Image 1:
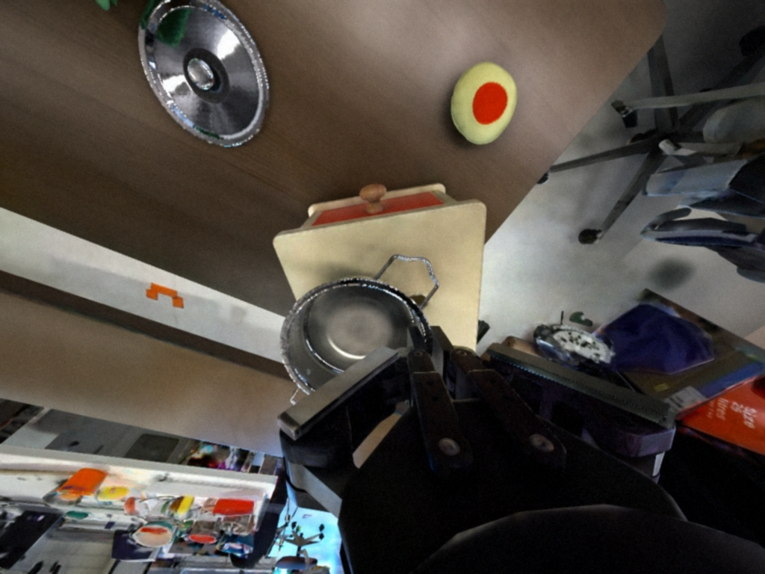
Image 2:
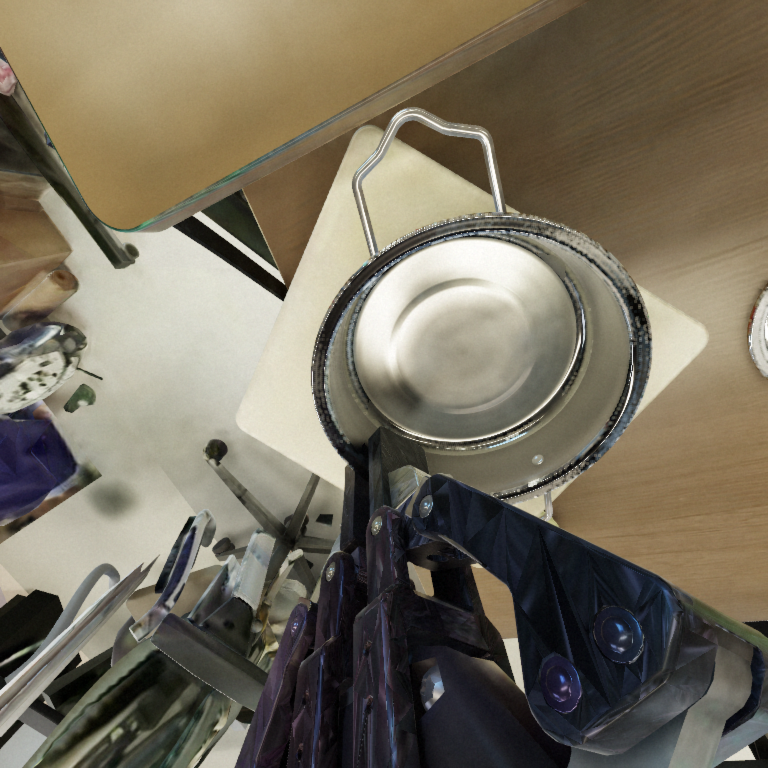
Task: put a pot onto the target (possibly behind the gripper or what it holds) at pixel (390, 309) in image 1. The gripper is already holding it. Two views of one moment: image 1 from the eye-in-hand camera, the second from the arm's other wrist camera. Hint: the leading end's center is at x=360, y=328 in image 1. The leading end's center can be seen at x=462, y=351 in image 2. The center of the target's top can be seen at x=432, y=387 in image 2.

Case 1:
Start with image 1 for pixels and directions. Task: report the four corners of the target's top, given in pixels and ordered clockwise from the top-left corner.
x=268, y=238, x=488, y=201, x=476, y=358, x=328, y=378

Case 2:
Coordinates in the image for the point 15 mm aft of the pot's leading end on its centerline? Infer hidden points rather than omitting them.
x=358, y=339

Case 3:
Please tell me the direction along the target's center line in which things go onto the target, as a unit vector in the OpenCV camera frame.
[-0.03, -0.52, 0.85]

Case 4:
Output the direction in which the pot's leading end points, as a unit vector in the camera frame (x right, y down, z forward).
[-0.03, -0.32, 0.95]

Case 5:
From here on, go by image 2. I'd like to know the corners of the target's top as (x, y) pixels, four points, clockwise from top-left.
x=359, y=114, x=721, y=332, x=481, y=574, x=230, y=425

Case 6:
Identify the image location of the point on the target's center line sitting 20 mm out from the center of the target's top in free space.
x=427, y=406

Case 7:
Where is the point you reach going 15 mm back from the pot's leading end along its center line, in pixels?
x=468, y=370

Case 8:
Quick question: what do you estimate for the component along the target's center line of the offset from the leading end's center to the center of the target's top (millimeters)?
18

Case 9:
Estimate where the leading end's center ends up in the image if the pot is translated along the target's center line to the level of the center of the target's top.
x=463, y=338

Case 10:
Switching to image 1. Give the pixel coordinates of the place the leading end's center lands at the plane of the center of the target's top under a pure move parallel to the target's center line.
x=361, y=314

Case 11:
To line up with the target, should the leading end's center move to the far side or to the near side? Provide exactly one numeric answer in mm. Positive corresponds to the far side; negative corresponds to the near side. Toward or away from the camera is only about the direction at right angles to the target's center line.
-5

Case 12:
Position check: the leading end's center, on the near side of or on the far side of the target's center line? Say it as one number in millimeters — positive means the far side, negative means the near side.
+5

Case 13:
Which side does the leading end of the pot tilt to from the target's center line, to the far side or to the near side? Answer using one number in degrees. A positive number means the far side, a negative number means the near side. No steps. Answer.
+12

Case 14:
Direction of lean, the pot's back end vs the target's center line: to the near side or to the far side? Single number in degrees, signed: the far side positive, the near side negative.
-12

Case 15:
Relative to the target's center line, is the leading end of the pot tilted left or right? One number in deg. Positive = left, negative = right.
0

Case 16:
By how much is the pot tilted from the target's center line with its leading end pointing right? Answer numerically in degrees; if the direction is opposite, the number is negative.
0

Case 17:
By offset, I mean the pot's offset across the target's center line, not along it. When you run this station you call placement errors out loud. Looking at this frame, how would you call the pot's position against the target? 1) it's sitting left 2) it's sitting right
1
